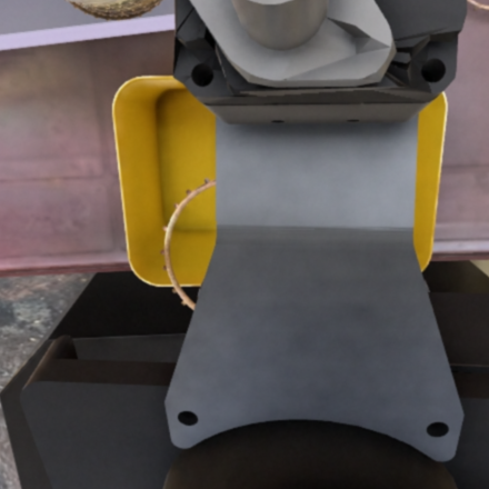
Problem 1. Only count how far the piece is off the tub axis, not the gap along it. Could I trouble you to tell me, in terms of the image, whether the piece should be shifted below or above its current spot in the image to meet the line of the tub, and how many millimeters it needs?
Above, 18 mm
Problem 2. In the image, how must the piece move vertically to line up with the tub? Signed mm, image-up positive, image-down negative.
+18 mm
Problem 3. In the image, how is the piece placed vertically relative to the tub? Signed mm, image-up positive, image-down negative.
-18 mm
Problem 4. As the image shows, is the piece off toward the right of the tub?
No
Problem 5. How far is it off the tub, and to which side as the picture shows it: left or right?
16 mm to the left
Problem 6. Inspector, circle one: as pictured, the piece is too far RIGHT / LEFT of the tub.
Left
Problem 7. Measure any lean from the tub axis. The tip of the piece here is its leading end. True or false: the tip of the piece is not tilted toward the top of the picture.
True
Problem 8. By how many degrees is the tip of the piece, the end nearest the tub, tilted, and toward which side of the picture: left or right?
9° to the right
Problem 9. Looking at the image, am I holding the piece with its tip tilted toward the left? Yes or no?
No
